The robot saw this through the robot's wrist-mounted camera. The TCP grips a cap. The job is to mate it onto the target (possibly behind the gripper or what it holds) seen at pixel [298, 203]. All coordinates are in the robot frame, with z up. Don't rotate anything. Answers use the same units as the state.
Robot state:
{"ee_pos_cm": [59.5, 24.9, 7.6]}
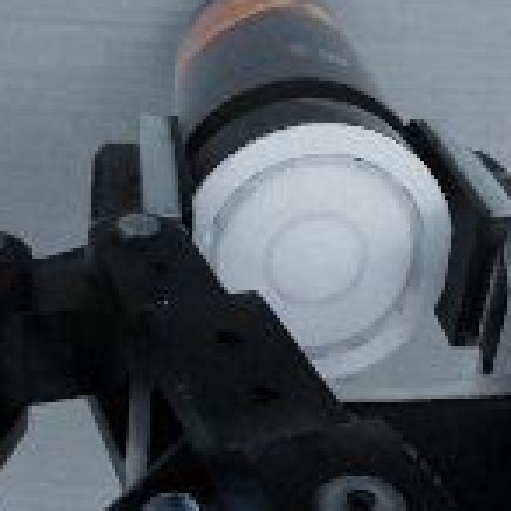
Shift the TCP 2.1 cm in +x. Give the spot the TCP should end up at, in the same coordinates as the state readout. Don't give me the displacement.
[61.6, 24.9, 7.6]
